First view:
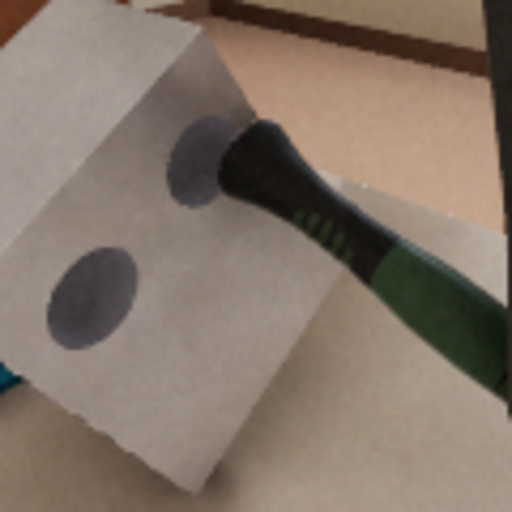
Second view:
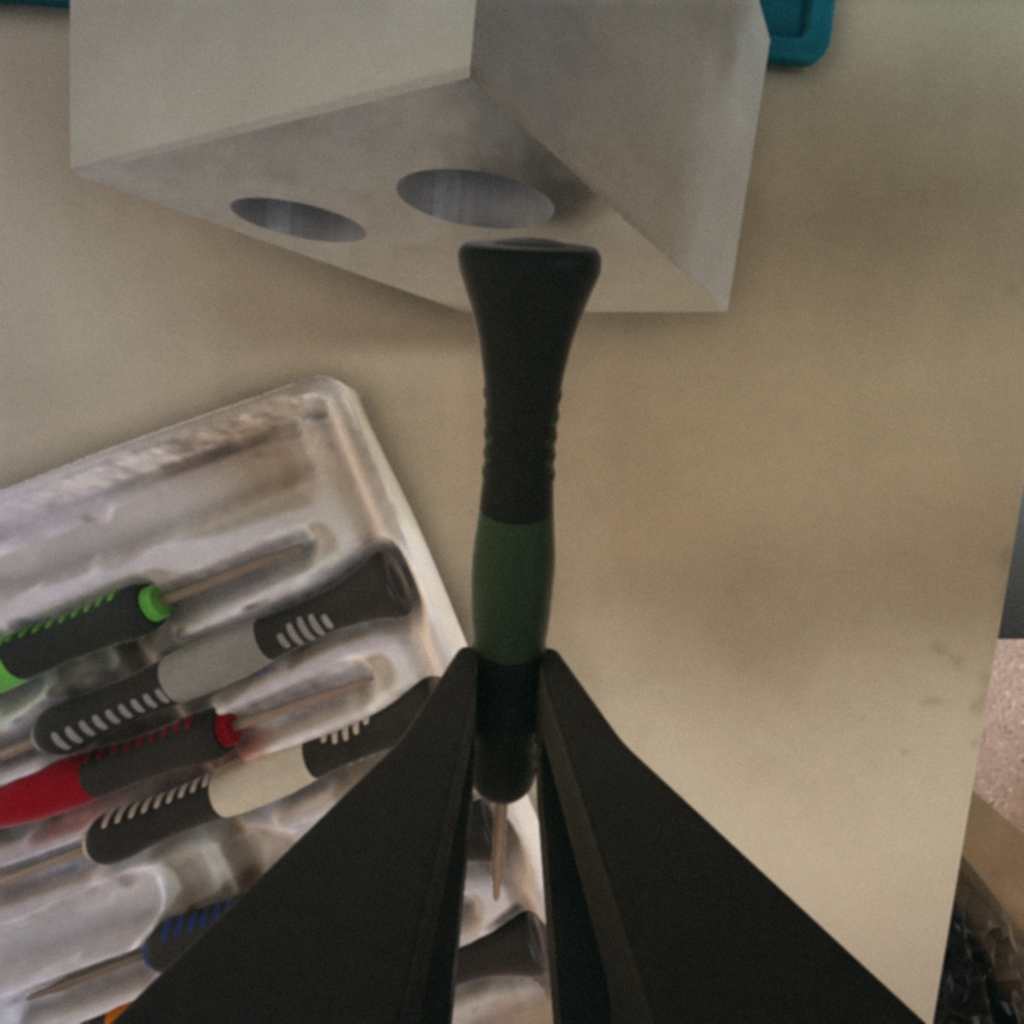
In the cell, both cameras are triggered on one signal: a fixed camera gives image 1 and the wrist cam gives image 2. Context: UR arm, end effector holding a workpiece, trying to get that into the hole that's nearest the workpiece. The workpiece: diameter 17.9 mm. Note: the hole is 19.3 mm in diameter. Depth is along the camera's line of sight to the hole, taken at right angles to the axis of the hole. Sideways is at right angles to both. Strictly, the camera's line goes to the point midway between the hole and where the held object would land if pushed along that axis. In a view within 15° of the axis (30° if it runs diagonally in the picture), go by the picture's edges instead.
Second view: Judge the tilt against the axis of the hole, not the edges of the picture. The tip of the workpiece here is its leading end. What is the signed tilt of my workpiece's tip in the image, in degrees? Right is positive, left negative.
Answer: -4.4°
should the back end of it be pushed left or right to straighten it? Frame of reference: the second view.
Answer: left
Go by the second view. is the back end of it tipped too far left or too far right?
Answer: right
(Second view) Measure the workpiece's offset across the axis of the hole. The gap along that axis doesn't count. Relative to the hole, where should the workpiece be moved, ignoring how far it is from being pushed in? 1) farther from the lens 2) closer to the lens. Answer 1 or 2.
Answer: 1
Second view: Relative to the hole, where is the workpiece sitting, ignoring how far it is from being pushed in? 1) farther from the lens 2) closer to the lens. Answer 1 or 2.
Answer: 2
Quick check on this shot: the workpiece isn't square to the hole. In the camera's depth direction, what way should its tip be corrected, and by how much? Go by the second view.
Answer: Away from the camera, 18.9°
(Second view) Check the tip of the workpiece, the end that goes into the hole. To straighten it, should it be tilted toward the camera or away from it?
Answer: Away from it
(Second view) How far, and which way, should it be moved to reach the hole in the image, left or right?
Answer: 7.1 mm left
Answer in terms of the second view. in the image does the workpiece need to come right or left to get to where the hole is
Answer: left
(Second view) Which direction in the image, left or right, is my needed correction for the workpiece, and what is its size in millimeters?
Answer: Left, 7.1 mm
